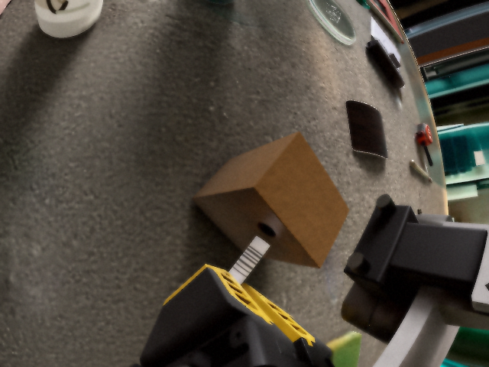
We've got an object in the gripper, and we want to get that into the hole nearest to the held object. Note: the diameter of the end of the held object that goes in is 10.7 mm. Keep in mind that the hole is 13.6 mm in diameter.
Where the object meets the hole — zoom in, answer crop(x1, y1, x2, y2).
crop(190, 190, 290, 290)
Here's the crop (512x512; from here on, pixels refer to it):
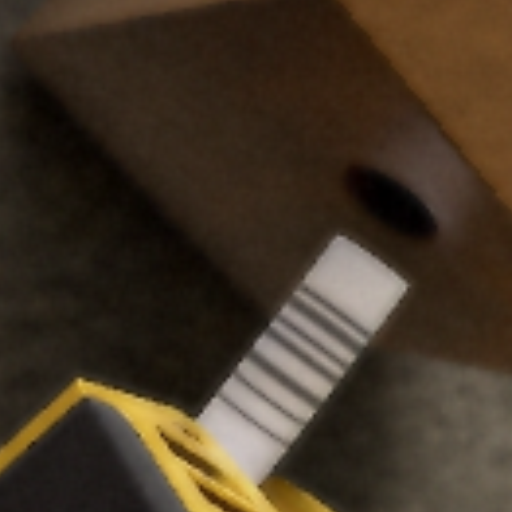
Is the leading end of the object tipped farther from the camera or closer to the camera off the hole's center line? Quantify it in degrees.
15° closer
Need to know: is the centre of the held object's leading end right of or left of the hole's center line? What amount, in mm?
2.4 mm right
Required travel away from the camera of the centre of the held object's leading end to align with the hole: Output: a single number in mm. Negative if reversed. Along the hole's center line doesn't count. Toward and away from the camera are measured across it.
-4.7
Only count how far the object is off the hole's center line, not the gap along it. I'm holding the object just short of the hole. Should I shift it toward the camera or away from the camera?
I should shift it toward the camera.
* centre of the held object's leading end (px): (372, 260)
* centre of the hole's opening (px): (389, 203)
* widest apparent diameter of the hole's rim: 113 px
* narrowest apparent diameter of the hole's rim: 44 px
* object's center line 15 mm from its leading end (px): (298, 359)
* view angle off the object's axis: 85°
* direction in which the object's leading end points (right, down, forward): [0.60, -0.76, 0.23]
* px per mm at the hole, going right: 8.3
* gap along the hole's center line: 5.5 mm
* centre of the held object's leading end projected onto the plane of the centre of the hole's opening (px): (397, 226)
